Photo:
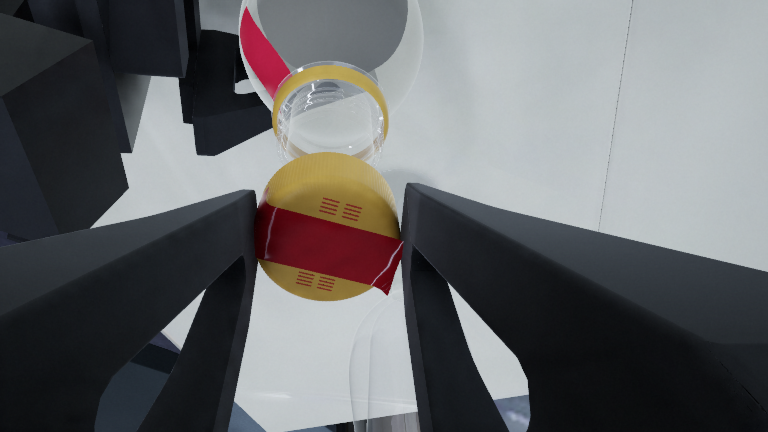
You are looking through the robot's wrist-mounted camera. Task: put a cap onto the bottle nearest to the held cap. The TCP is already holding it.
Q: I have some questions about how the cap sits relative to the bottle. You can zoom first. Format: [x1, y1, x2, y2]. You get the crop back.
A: [200, 40, 510, 350]
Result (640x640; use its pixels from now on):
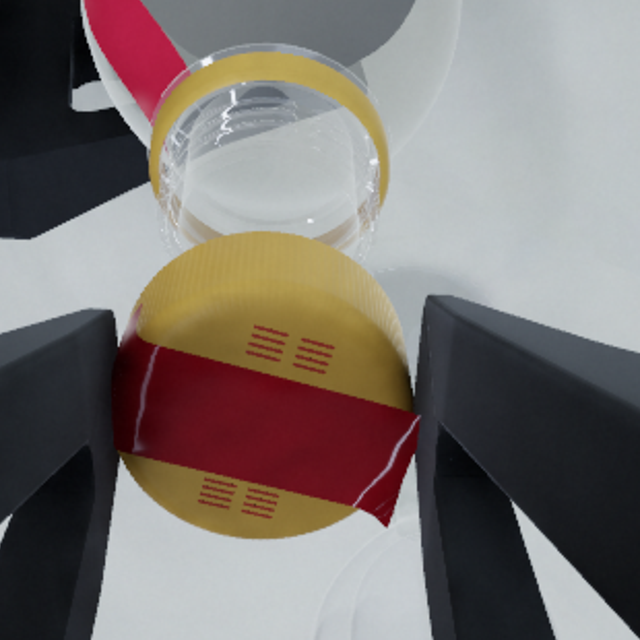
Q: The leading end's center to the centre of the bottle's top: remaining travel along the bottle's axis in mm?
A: 21.0 mm
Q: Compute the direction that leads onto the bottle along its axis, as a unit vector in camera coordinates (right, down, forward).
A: [-0.05, -0.72, 0.70]
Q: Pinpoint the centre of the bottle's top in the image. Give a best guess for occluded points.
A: (269, 235)
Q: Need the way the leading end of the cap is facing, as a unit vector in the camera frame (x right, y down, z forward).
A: [-0.08, -0.48, 0.87]
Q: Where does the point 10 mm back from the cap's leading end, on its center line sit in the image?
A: (264, 411)
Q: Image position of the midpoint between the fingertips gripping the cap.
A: (269, 365)
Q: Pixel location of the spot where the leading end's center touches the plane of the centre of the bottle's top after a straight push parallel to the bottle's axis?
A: (270, 237)
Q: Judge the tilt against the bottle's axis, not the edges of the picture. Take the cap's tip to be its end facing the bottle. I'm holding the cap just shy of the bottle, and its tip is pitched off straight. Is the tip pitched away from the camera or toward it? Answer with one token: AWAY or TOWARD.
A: AWAY
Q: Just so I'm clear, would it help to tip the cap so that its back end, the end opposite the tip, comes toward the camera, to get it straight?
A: No
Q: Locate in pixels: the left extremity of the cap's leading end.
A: (123, 356)
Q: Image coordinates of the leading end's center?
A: (266, 361)
